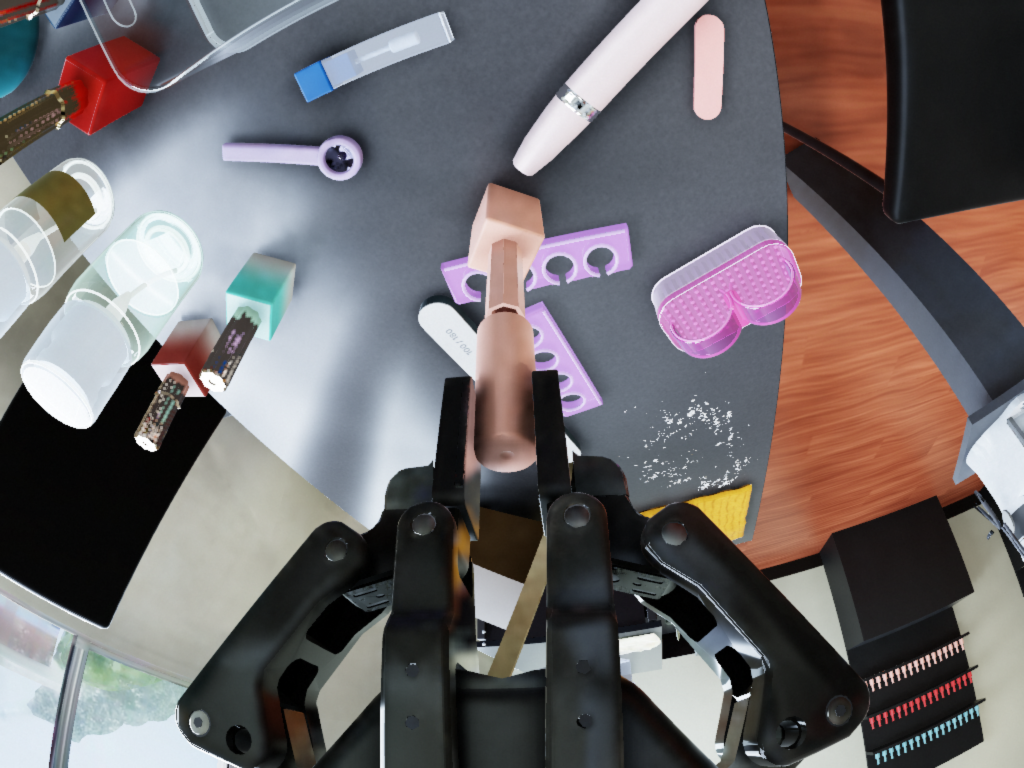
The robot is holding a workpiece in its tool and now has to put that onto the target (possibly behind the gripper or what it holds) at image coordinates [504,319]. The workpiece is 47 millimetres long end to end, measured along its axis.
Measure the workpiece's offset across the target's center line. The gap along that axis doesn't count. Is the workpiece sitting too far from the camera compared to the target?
No
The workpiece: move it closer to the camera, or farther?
Farther
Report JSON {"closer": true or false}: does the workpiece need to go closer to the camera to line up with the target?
{"closer": false}
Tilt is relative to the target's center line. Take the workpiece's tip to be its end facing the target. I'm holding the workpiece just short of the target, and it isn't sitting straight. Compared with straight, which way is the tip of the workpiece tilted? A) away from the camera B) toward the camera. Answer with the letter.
A
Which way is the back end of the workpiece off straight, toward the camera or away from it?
Toward the camera, by 2°.
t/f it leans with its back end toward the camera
true
